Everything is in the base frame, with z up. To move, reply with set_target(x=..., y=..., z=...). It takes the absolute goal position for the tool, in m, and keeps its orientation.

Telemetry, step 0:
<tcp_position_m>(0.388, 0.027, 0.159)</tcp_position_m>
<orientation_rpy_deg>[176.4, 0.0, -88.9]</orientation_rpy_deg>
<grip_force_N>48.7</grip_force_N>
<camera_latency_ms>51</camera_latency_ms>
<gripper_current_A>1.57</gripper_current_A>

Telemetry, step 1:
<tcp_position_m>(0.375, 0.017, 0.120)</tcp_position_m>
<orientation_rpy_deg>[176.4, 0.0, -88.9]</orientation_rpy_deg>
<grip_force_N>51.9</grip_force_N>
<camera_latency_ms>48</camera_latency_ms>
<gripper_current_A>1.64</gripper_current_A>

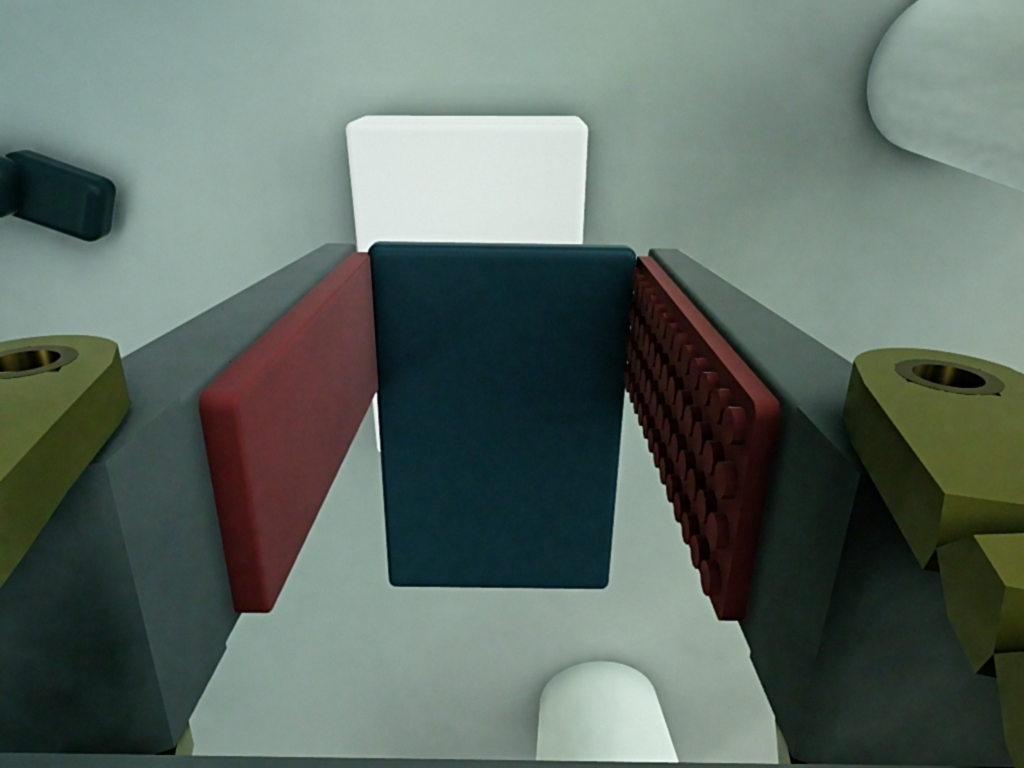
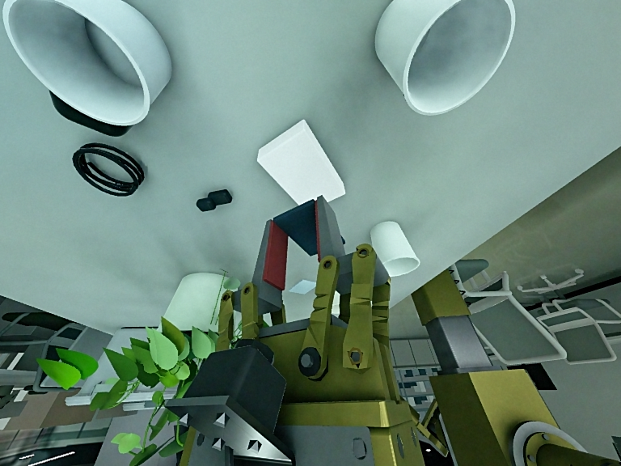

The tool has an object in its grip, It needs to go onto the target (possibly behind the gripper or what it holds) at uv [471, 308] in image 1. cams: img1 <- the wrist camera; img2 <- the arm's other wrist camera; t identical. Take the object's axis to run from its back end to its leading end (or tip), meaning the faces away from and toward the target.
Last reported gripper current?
1.64 A

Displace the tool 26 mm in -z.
set_target(x=0.375, y=0.017, z=0.094)
